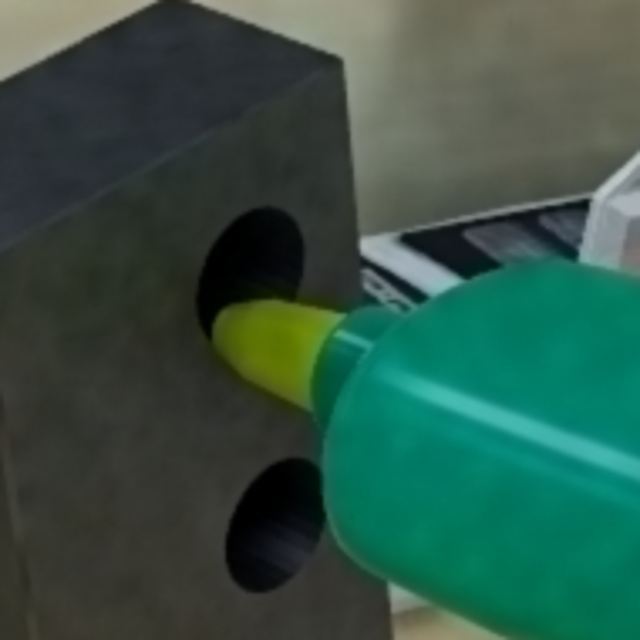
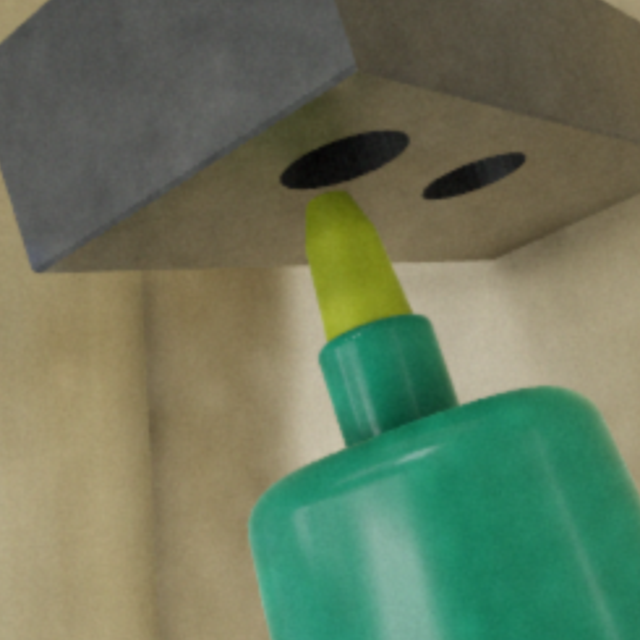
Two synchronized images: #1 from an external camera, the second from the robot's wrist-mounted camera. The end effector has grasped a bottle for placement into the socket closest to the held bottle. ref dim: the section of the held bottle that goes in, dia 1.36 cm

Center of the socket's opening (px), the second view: (345, 161)
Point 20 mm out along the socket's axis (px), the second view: (403, 332)

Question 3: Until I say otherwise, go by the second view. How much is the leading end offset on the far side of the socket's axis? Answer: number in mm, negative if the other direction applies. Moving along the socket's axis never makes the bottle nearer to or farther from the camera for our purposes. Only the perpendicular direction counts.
5

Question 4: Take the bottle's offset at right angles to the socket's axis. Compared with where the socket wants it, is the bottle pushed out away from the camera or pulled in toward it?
Pushed out
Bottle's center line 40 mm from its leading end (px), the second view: (438, 532)
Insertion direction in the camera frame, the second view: [-0.32, -0.94, 0.07]
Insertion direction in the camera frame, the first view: [-0.71, -0.34, 0.62]
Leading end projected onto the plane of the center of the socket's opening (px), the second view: (321, 182)
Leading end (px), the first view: (228, 328)
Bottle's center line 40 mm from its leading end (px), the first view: (542, 437)
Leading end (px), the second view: (327, 198)
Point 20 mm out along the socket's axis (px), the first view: (397, 343)
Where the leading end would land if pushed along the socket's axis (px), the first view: (214, 322)
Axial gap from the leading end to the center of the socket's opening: 2 mm

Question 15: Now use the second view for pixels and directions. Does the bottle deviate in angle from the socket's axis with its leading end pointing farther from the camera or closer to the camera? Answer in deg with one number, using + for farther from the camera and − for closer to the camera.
4

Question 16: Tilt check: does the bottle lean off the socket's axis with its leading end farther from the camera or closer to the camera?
Farther
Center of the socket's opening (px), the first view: (251, 279)
